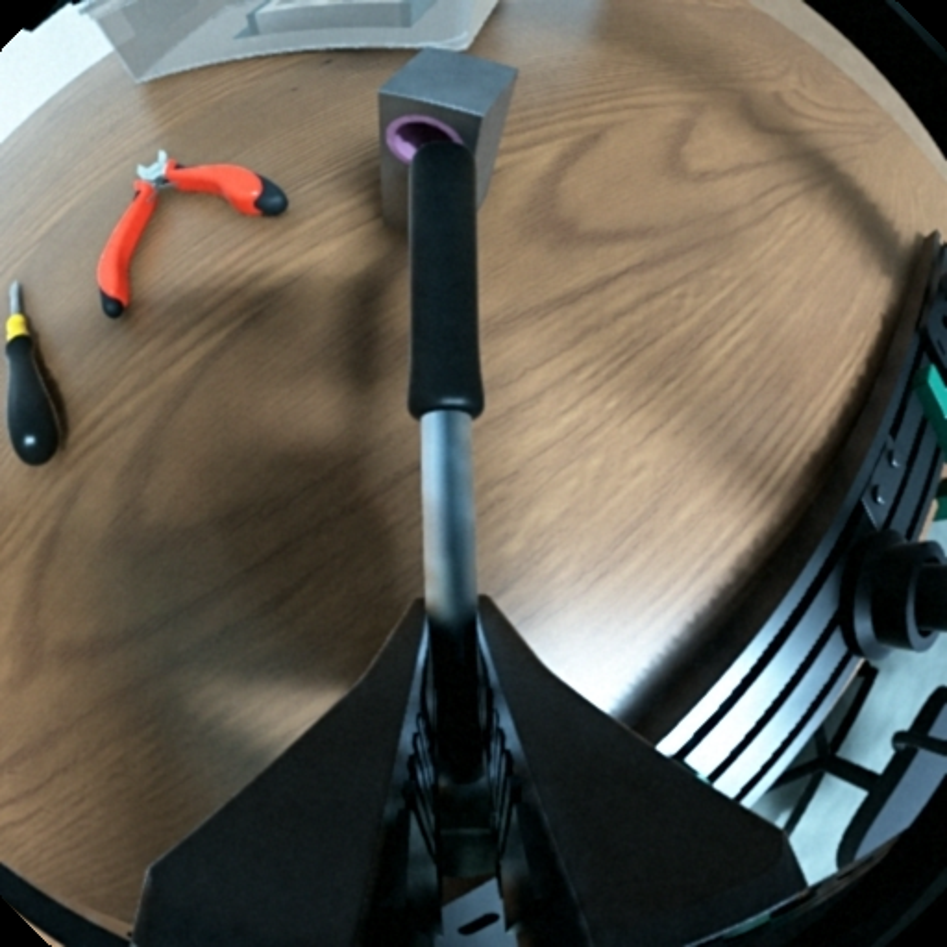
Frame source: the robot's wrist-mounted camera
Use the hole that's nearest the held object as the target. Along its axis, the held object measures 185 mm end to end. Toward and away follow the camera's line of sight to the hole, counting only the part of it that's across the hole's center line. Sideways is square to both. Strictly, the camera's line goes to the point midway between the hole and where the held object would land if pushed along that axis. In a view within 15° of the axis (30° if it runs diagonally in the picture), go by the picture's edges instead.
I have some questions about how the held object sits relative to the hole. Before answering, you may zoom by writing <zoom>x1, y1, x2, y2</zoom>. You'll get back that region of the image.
<zoom>240, 40, 570, 370</zoom>
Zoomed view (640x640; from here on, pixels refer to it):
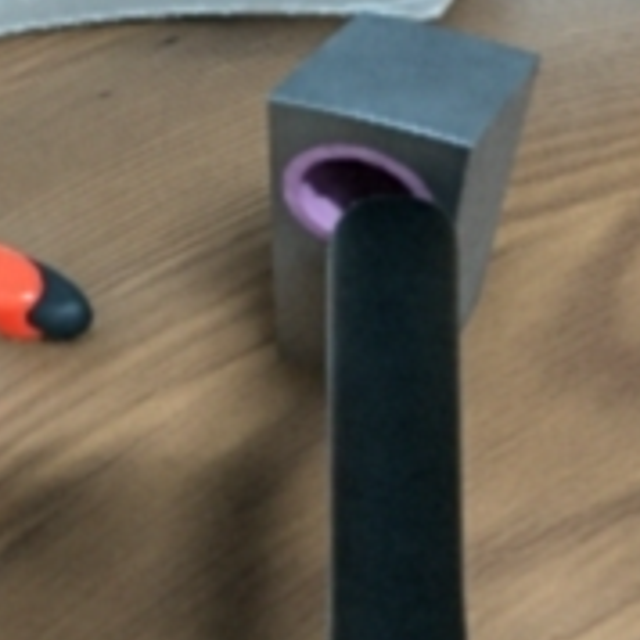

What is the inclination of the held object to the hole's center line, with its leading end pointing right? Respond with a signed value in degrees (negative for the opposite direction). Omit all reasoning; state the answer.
-19
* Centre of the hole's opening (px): (358, 202)
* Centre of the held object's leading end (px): (394, 223)
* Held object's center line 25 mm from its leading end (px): (394, 329)
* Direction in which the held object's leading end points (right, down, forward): [-0.03, -0.98, 0.18]
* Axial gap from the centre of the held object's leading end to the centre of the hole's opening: 3 mm
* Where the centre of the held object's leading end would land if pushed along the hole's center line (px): (403, 212)
